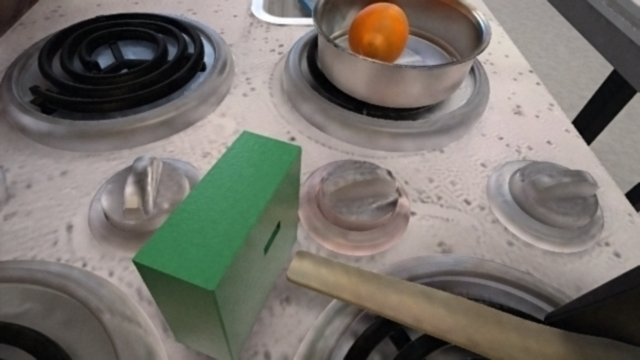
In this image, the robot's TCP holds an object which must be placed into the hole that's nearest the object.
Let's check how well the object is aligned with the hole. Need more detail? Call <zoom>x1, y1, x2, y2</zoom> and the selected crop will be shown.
<zoom>210, 100, 470, 360</zoom>
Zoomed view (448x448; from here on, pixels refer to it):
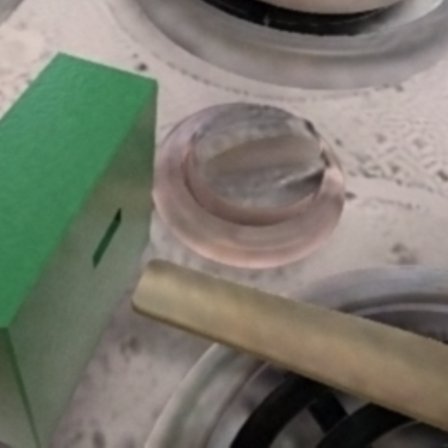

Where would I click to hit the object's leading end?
(140, 282)

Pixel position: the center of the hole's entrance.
(107, 237)

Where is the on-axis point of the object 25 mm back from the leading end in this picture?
(271, 330)

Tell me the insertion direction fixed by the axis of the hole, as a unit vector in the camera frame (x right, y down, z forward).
[-0.94, -0.29, 0.18]

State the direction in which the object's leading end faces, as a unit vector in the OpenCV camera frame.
[-0.94, -0.29, 0.20]

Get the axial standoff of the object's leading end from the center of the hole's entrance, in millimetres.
10 mm

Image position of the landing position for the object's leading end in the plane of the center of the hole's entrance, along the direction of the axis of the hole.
(92, 265)

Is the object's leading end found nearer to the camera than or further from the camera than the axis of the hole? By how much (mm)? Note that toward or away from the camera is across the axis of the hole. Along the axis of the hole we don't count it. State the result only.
Nearer, 3 mm

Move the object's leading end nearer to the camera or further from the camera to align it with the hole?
Further

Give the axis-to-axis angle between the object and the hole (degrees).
1°
